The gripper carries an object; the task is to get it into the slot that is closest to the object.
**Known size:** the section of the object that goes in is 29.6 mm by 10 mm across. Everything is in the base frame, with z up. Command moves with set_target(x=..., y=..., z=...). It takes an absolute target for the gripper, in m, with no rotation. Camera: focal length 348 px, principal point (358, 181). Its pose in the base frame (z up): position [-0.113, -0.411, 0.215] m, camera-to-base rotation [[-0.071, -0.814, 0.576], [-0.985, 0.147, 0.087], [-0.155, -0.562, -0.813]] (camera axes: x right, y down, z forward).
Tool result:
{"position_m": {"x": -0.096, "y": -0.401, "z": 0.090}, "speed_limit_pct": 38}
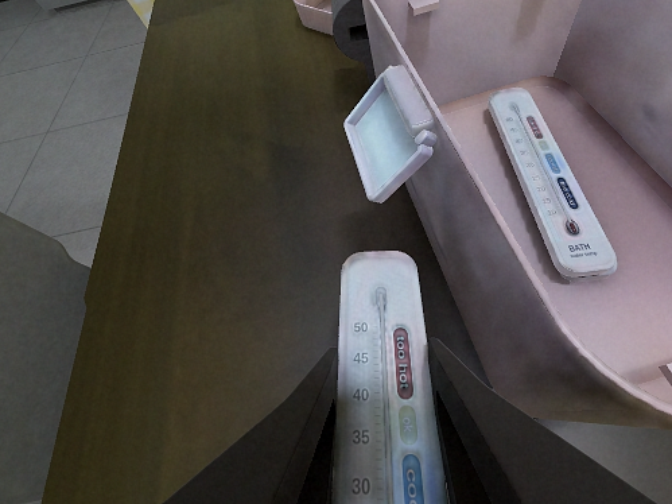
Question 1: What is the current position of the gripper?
{"x": -0.096, "y": -0.401, "z": 0.090}
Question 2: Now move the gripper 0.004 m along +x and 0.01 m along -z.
set_target(x=-0.092, y=-0.401, z=0.080)
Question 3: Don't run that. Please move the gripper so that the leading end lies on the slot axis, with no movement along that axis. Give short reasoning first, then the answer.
Now at {"x": -0.096, "y": -0.401, "z": 0.090}
Move by {"x": 0.000, "y": -0.012, "z": -0.001}
x: -0.096 + 0.000 = -0.096
y: -0.401 - 0.012 = -0.413
z: 0.090 - 0.001 = 0.089
So: set_target(x=-0.096, y=-0.413, z=0.089)
